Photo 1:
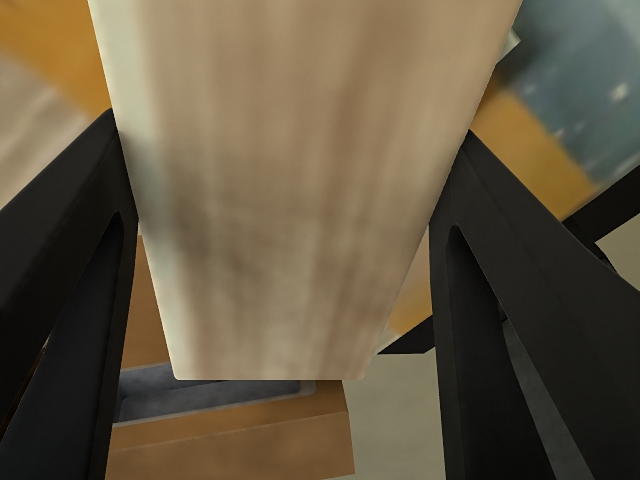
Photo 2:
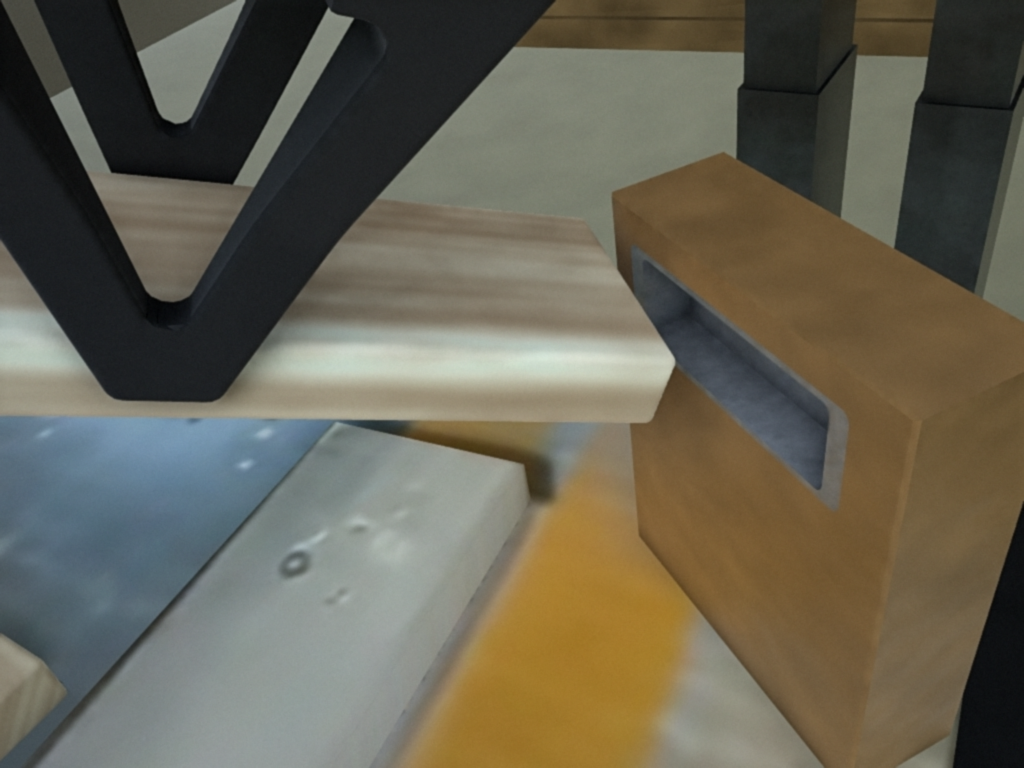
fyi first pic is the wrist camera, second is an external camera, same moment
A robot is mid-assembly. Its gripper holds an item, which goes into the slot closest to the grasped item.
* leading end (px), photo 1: (270, 356)
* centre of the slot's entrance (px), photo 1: (203, 382)
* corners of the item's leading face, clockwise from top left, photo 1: (178, 330), (359, 332), (364, 381), (173, 381)
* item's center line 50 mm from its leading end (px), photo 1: (280, 248)
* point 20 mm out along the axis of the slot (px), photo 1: (187, 328)
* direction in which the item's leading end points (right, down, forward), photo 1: [-0.11, 0.57, 0.81]
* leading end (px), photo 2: (616, 312)
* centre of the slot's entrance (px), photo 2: (723, 364)
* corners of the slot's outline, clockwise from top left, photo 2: (641, 256), (830, 407), (820, 494), (646, 333)
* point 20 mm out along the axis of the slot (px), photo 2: (623, 407)
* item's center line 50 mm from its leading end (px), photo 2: (344, 296)
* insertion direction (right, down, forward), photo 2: [0.90, -0.37, 0.25]
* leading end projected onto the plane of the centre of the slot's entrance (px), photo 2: (661, 294)
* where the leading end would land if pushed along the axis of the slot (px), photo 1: (275, 381)
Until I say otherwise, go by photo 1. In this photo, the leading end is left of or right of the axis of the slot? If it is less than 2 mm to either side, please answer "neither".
right
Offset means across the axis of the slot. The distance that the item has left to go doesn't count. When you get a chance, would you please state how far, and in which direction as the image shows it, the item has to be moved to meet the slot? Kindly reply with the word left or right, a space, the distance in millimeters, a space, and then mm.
left 18.8 mm
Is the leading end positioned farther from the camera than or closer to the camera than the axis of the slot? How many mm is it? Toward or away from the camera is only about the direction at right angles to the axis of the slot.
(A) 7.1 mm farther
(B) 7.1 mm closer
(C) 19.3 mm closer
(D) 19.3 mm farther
B
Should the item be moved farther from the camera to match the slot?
Yes
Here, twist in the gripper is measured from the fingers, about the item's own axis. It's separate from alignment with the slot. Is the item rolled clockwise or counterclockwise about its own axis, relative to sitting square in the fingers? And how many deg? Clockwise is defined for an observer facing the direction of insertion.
counterclockwise, 1°
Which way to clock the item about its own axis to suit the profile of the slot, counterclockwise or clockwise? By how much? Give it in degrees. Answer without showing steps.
counterclockwise, 5°
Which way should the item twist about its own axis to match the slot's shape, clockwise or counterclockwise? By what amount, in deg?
counterclockwise, 5°
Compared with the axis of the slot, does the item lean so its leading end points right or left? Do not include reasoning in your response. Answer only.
left
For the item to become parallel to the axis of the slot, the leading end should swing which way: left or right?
right
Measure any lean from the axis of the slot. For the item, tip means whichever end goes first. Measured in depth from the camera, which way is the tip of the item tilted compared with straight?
Away from the camera
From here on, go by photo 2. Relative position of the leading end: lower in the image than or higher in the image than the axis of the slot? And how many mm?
higher, 15.9 mm
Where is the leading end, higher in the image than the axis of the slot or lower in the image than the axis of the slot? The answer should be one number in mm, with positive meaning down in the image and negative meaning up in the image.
-15.9
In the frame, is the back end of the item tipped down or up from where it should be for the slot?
up
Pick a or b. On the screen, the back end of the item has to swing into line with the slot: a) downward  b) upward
a
